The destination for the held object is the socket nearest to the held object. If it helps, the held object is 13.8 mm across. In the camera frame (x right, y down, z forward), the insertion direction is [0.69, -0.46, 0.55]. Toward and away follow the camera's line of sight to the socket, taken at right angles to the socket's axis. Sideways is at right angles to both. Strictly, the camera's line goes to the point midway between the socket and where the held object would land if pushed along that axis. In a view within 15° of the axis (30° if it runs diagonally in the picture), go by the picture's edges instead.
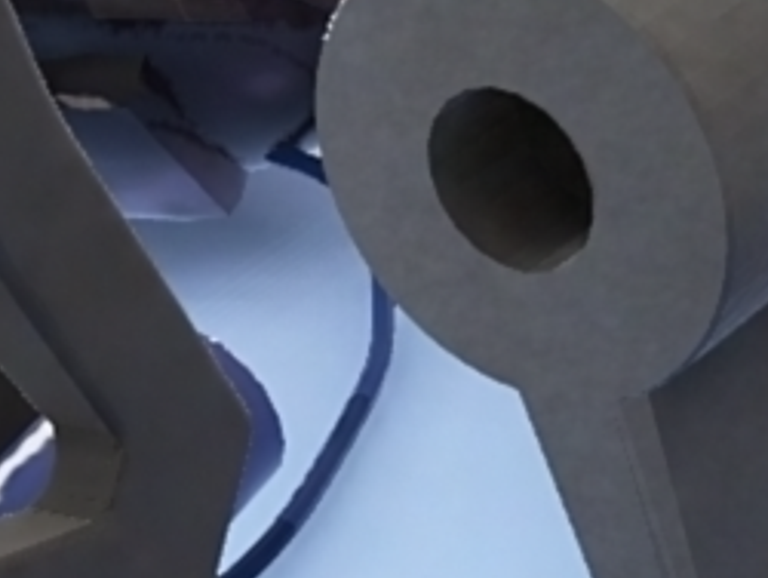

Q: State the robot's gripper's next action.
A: Swing the held object's tail end 9.2° toward the top of the picture, pivoting on its leading end. Shift the held object 2 mm to the near side. Then slide it straight in.

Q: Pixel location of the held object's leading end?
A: [211, 393]

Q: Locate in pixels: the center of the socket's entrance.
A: [508, 181]

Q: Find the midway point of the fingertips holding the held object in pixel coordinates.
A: [118, 520]

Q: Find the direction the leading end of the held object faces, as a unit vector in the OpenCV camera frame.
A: [0.59, -0.59, 0.55]

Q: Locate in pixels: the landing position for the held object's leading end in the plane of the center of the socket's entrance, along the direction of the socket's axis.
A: [494, 197]
